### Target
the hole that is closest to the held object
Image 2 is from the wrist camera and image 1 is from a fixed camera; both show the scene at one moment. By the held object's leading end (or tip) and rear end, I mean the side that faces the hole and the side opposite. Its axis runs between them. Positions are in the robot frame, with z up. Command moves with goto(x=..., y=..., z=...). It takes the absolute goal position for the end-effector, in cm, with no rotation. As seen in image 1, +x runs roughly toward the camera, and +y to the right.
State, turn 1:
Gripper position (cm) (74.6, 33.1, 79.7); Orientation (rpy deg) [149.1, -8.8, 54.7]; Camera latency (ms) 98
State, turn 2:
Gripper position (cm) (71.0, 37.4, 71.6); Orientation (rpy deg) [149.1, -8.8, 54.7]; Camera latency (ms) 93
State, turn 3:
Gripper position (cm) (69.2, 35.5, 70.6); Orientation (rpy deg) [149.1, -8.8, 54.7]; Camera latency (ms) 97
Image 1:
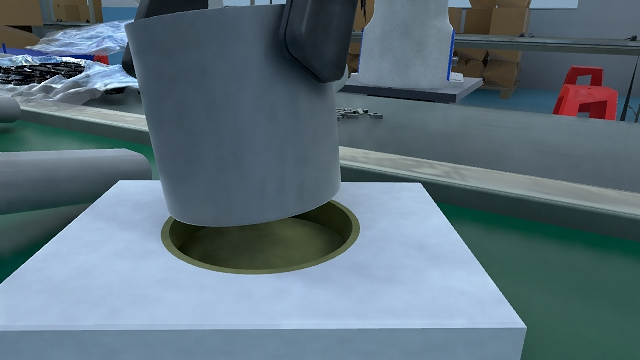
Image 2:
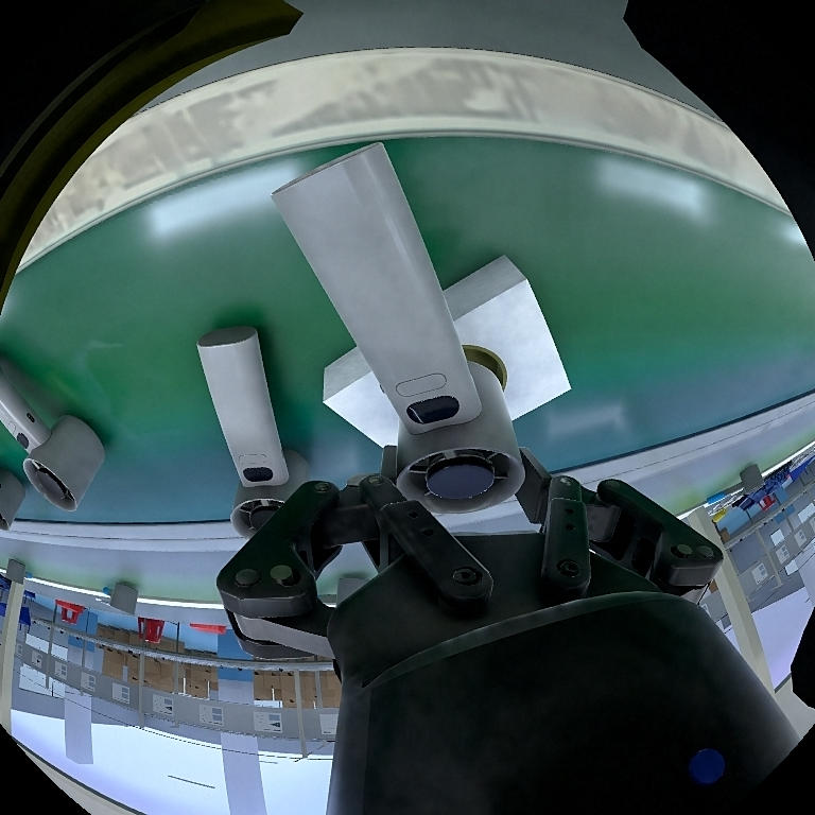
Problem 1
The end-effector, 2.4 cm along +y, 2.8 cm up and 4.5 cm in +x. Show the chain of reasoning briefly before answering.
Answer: Now at (69.2, 35.5, 70.6)
Move by (4.5, 2.4, 2.8)
x: 69.2 + 4.5 = 73.7
y: 35.5 + 2.4 = 37.9
z: 70.6 + 2.8 = 73.4
Answer: goto(x=73.7, y=37.9, z=73.4)

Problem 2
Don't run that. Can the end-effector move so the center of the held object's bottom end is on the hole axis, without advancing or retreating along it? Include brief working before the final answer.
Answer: Now at (69.2, 35.5, 70.6)
Move by (0.4, 0.2, 0.0)
x: 69.2 + 0.4 = 69.6
y: 35.5 + 0.2 = 35.7
z: 70.6 + 0.0 = 70.6
Answer: goto(x=69.6, y=35.7, z=70.6)
